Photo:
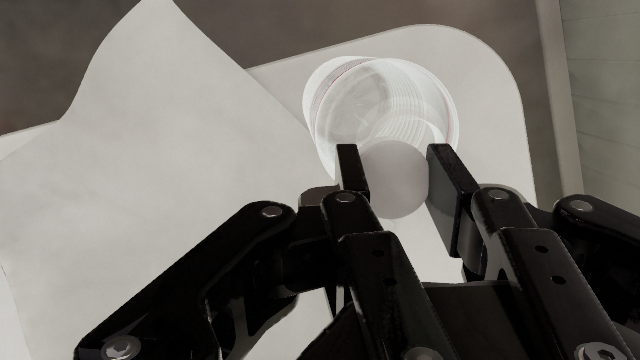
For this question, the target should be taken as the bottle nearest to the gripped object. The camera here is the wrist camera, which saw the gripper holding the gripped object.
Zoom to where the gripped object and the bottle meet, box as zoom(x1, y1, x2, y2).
zoom(240, 20, 470, 250)
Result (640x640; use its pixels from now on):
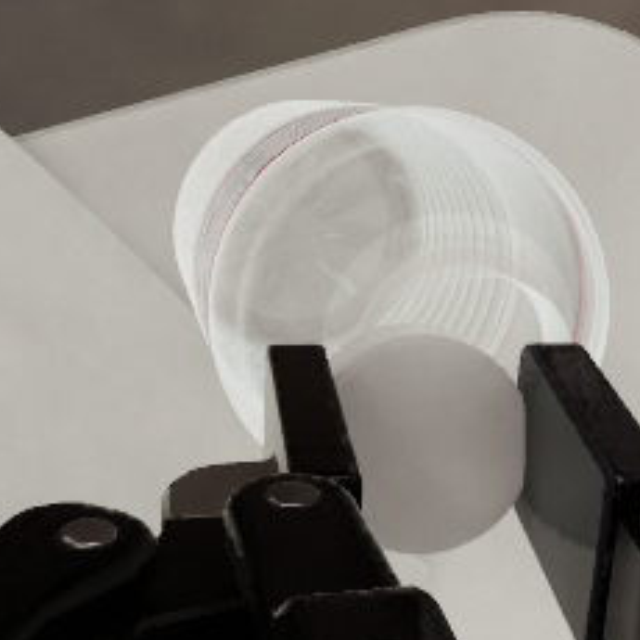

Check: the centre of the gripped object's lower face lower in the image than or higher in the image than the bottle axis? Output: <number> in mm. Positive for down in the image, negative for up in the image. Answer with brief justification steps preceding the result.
Leading end at (406, 430), bottle at (460, 351)
Gap along the axis ≈ 15.0 mm
Pushed straight on, it lands at (383, 404)
Its miss has a component of 51.5 px down in the image
Scale that way ≈ 7.1 px/mm
Offset = 51.5 / 7.1 = 7.3 mm
Answer: +7.3
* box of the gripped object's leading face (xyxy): [299, 323, 512, 535]
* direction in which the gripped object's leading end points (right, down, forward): [-0.03, -0.17, 0.99]
